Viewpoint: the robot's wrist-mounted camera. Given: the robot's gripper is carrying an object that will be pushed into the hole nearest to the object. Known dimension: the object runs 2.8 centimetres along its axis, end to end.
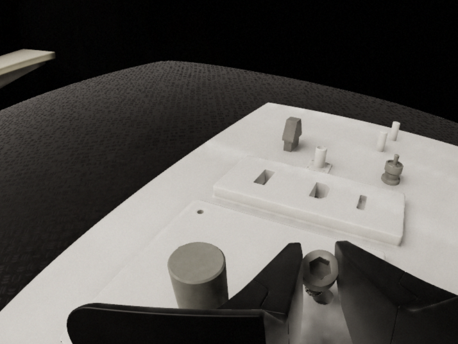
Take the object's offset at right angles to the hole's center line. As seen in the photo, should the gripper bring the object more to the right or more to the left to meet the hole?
It should bring it more to the right.

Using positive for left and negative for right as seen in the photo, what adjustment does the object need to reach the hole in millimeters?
-4.5 mm

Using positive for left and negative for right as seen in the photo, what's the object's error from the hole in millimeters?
+4.5 mm

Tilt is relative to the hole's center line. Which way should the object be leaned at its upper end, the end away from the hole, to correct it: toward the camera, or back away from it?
Back away from it

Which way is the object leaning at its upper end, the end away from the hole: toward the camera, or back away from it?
Toward the camera
